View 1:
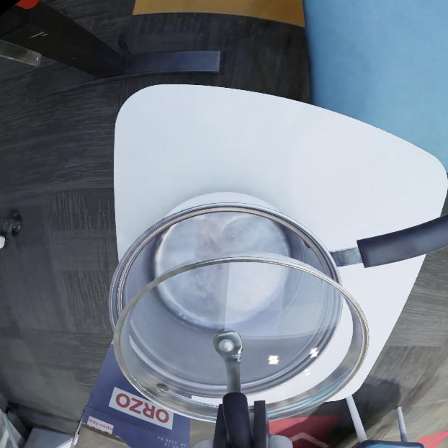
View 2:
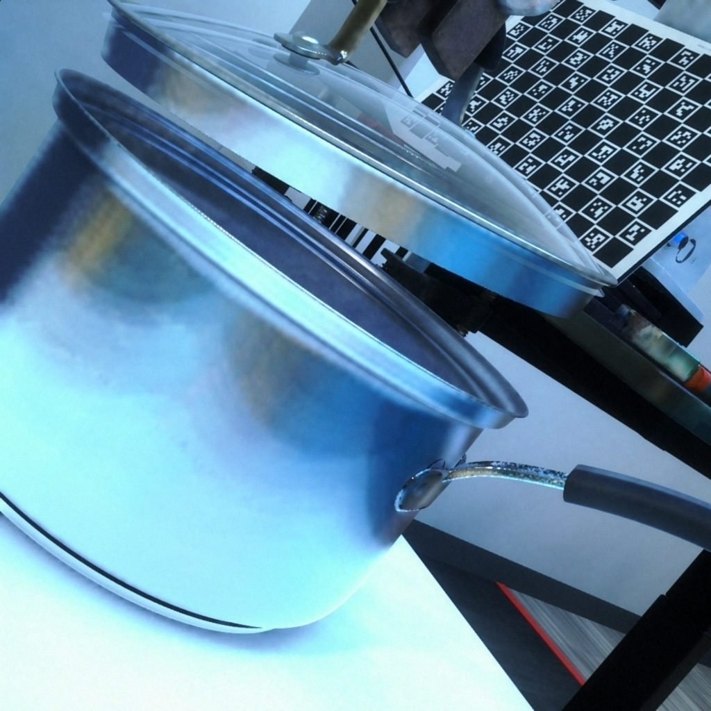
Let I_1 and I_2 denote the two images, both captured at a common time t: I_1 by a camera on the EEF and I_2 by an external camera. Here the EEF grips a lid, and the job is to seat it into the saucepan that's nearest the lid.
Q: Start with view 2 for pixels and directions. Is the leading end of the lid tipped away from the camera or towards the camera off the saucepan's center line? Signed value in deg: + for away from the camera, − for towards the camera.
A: 3
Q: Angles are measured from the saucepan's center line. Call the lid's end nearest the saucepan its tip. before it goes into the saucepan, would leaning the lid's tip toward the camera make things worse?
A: no
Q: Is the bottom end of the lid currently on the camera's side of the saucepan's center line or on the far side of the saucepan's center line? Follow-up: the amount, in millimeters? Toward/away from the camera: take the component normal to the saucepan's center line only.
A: Camera's side, 11.8 mm
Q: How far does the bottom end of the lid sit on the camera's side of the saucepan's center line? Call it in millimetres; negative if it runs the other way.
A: 11.8
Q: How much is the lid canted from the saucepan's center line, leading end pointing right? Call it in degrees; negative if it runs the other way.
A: 7
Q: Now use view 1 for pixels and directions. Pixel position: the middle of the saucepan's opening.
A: (227, 324)
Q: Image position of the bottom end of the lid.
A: (241, 352)
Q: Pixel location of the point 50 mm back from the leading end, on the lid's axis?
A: (244, 419)
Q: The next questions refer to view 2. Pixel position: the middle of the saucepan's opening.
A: (303, 240)
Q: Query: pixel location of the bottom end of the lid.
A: (345, 184)
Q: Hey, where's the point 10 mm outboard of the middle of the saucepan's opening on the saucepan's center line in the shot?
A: (322, 215)
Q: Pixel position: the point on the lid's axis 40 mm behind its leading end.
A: (411, 62)
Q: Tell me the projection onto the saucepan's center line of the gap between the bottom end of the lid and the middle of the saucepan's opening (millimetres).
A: 22.6 mm
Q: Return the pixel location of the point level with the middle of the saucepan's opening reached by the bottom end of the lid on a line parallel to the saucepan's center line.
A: (302, 244)
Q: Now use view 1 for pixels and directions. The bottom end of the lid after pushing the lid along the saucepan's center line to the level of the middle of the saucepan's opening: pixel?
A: (239, 332)
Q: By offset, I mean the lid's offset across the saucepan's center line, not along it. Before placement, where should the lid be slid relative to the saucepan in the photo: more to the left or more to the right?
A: It should be slid more to the left.
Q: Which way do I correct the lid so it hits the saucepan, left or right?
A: left
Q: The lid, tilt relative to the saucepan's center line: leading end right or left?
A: Right
